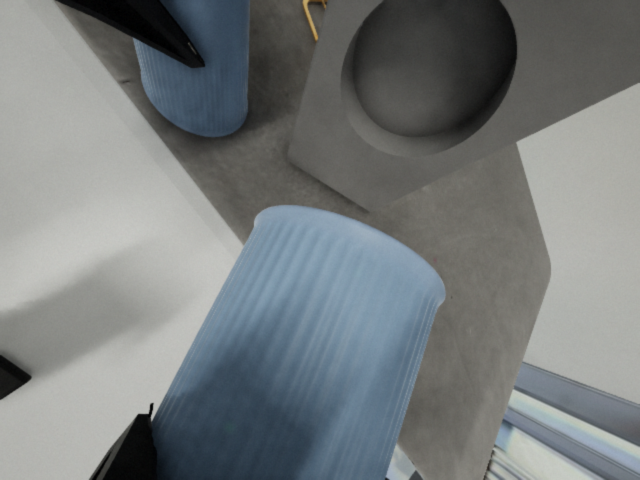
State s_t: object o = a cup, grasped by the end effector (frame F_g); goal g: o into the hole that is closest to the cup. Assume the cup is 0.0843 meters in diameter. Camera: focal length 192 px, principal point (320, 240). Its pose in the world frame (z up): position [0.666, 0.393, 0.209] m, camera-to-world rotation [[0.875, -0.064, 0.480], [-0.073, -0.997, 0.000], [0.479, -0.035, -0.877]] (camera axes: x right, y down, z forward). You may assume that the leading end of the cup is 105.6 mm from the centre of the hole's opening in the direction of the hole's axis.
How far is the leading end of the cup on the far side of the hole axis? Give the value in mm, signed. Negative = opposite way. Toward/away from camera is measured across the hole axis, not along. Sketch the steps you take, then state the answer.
Leading end at (338, 267), hole at (410, 98)
Gap along the axis ≈ 105.6 mm
Pushed straight in, it lands at (405, 108)
Its miss has a component of 11.2 px away from the camera
Scale that way ≈ 1.79 px/mm
Offset = 11.2 / 1.79 = 6.3 mm
So: 6.3
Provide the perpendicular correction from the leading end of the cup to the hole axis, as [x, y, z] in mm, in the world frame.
[-2.9, 1.9, 5.3]
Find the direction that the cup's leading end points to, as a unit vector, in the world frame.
[0.61, 0.78, -0.14]
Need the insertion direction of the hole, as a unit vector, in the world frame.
[0.54, 0.84, 0.00]
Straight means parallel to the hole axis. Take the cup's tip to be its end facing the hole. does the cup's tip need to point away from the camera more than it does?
no
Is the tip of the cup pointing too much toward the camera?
No
